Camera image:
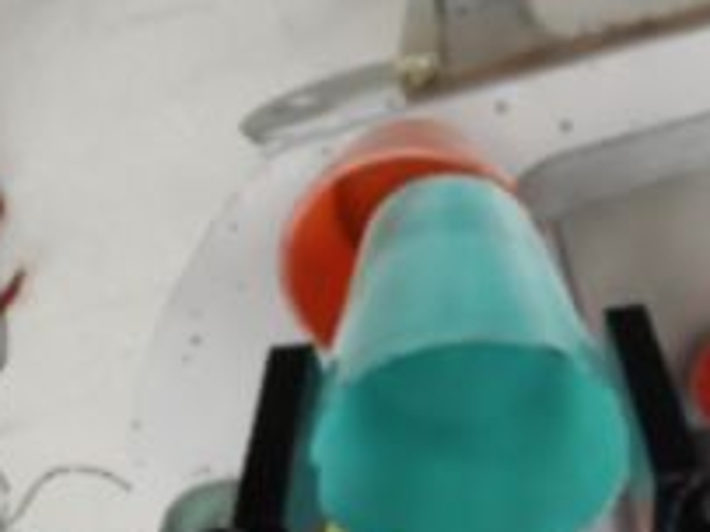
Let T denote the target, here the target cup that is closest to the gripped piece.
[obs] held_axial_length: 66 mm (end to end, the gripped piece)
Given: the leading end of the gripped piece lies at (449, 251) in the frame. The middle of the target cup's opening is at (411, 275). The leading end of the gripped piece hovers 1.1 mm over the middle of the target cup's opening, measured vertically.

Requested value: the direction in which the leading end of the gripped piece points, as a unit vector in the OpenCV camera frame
[-0.06, -0.45, 0.89]
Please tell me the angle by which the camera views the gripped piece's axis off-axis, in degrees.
29
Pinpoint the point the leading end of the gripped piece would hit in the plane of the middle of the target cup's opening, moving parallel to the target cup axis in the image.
(449, 249)
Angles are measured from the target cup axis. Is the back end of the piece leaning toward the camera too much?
No
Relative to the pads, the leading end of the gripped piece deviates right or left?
Left
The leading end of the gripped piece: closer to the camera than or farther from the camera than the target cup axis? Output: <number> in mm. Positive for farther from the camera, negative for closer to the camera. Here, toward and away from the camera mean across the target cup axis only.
-6.0
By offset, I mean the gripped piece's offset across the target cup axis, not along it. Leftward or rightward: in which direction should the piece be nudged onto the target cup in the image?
Leftward
